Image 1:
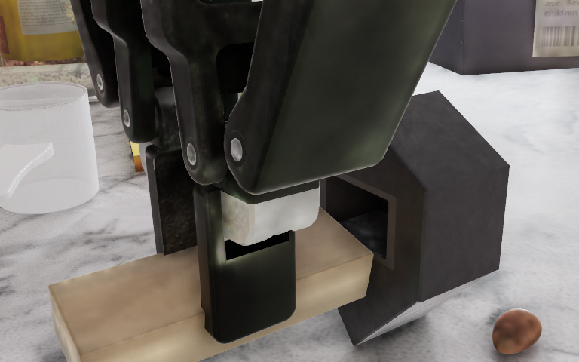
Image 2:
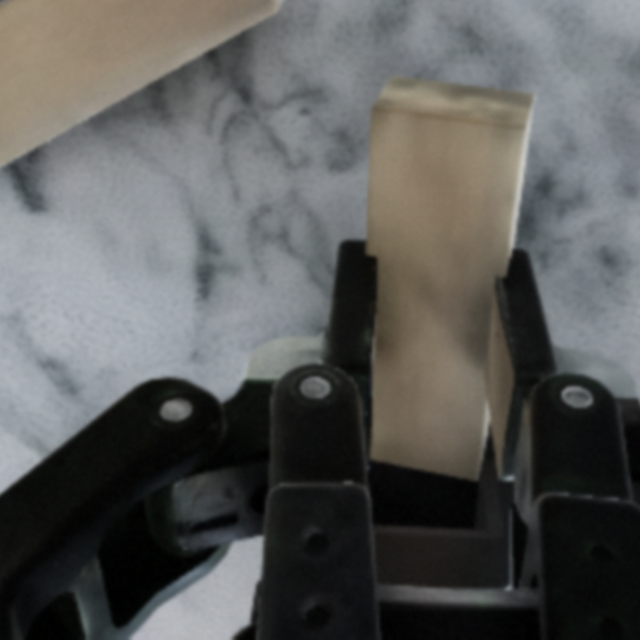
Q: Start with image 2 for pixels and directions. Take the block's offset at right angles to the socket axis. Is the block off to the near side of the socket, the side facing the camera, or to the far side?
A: far
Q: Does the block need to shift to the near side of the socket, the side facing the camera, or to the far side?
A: near
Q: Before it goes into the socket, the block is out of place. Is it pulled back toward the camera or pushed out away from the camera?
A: Pushed out
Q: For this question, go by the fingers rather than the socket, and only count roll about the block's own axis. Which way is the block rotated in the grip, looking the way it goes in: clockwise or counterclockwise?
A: clockwise
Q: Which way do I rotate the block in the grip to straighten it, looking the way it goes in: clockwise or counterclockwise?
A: counterclockwise
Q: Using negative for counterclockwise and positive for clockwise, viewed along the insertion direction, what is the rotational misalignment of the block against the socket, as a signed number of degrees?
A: +12°
